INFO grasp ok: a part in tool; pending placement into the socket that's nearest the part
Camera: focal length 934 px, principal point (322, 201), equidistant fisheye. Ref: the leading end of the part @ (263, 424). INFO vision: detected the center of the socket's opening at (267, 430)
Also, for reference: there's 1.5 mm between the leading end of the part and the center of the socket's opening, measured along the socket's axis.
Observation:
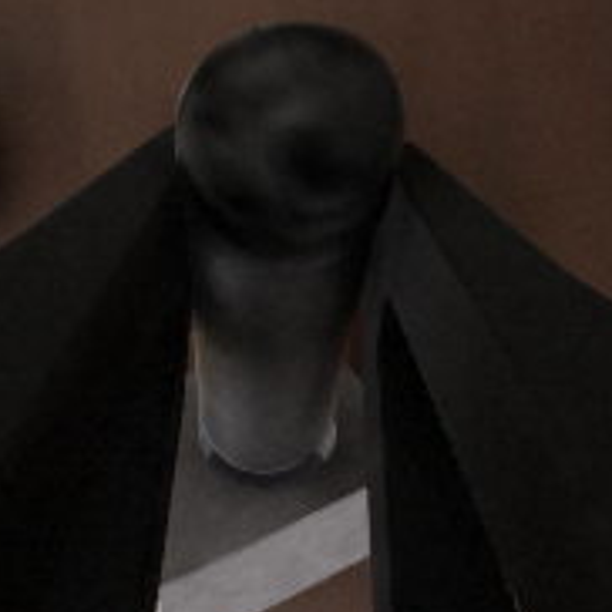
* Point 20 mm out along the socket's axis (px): (272, 323)
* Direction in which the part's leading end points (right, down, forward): [-0.08, 0.61, 0.79]
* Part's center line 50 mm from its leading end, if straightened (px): (281, 81)
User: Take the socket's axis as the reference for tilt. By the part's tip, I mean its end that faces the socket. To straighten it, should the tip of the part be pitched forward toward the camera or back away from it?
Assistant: The tip should be pitched forward toward the camera.
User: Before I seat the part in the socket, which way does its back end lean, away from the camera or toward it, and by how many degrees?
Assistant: Toward the camera, by 13 degrees.
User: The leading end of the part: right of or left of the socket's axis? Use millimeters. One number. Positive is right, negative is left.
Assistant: -0.5
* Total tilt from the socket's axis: 13 deg
